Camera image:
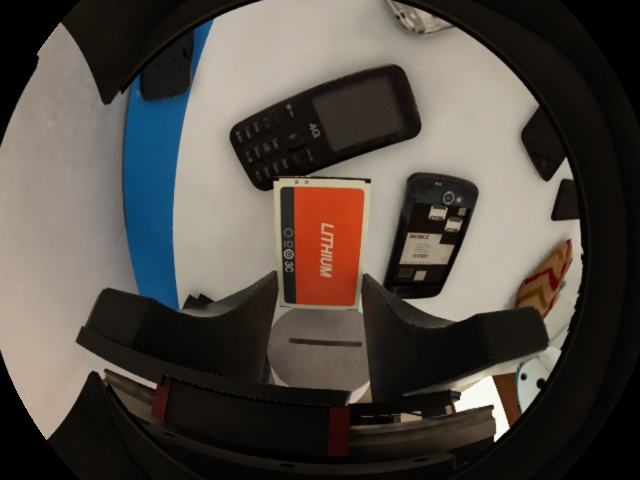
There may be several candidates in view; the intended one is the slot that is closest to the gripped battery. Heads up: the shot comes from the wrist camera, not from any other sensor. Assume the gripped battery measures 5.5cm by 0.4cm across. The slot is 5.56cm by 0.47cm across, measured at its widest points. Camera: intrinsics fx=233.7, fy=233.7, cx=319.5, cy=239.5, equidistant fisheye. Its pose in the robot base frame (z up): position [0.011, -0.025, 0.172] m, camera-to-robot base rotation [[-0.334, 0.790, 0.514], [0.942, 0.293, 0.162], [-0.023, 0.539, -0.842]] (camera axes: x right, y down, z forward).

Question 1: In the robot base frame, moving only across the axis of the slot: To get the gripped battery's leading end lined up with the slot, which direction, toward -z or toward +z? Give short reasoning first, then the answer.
Move to the right ≈ 6.8 mm, along [-0.29, 0.95, 0.05]
Move away from the viewer ≈ -10.1 mm, along [-0.01, 0.05, -1.00]
z: 6.8 × 0.05 + -10.1 × -1.0 = 10.4 mm
Answer: +z

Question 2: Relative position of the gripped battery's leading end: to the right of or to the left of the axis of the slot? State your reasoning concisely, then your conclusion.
Leading end at (318, 307), slot at (325, 343)
Gap along the axis ≈ 29.6 mm
Pushed straight in, it lands at (317, 331)
Its miss has a component of 8.9 px to the left
Scale that way ≈ 1.31 px/mm
Offset = 8.9 / 1.31 = 6.8 mm
Answer: left

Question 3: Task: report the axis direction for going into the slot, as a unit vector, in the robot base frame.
[0.96, 0.29, 0.00]

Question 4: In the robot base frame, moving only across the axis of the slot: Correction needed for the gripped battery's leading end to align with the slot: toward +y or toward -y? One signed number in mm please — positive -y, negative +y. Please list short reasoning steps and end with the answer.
Move to the right ≈ 6.8 mm, along [-0.29, 0.95, 0.05]
Move away from the viewer ≈ -10.1 mm, along [-0.01, 0.05, -1.00]
y: 6.8 × 0.95 + -10.1 × 0.05 = 6.0 mm
Answer: -6.0

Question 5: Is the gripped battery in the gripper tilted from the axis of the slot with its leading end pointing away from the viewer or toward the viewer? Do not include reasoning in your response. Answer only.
toward

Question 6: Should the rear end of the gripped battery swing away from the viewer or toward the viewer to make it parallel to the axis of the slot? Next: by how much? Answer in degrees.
13 degrees toward

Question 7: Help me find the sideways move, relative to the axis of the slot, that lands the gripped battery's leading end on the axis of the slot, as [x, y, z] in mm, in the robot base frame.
[-1.8, 6.0, 10.4]

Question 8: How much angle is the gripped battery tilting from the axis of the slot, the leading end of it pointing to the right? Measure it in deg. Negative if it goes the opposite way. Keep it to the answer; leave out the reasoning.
2

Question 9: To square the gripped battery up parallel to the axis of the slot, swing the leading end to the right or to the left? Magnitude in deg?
2 degrees left

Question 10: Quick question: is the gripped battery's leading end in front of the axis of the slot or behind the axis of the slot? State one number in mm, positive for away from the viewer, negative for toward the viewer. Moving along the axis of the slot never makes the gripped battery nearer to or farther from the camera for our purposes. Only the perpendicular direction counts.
10.1

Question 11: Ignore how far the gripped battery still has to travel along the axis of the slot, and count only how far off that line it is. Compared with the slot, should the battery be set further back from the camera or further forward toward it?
Further forward
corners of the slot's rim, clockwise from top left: (288, 337), (361, 341), (362, 346), (288, 342)
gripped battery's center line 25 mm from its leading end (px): (319, 276)
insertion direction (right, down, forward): [-0.04, 0.84, 0.54]
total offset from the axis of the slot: 12.1 mm
